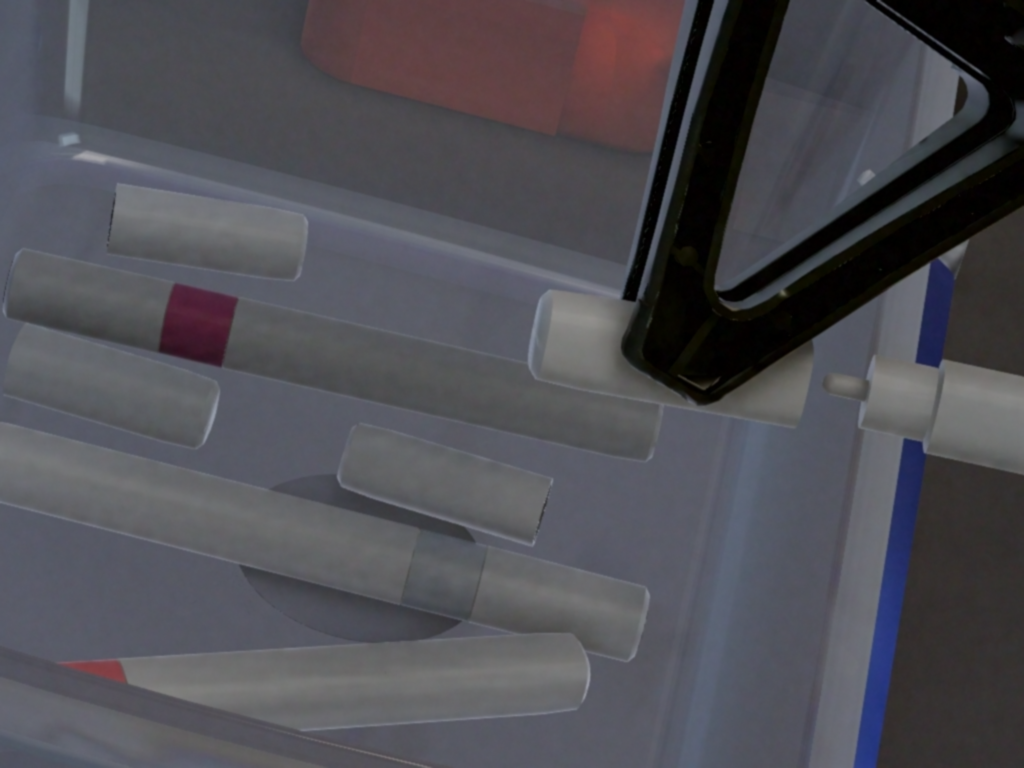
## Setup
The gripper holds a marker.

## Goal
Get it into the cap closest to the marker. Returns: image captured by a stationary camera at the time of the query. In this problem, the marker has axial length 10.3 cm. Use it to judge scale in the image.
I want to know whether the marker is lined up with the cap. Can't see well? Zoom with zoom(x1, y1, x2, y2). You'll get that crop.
zoom(734, 240, 1024, 530)
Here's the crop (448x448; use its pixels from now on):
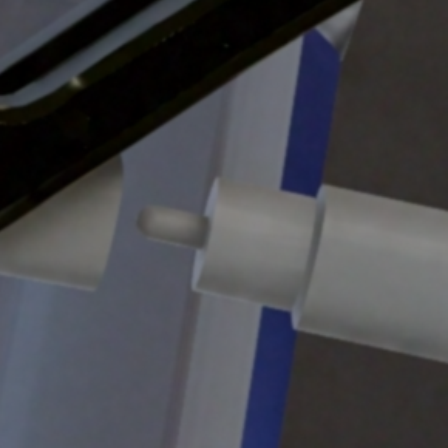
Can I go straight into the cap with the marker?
Not yet. Swing the marker's rear end 2° up in the image and 6° away from the camera, pivoting on its leading end. Then push it straight in.
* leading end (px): (136, 218)
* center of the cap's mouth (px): (103, 217)
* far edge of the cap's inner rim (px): (92, 215)
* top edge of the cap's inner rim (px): (114, 155)
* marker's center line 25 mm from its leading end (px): (411, 278)
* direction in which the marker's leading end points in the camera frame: [-0.98, -0.21, 0.00]
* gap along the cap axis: 2.9 mm
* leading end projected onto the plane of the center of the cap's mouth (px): (104, 213)
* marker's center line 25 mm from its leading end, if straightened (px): (407, 267)
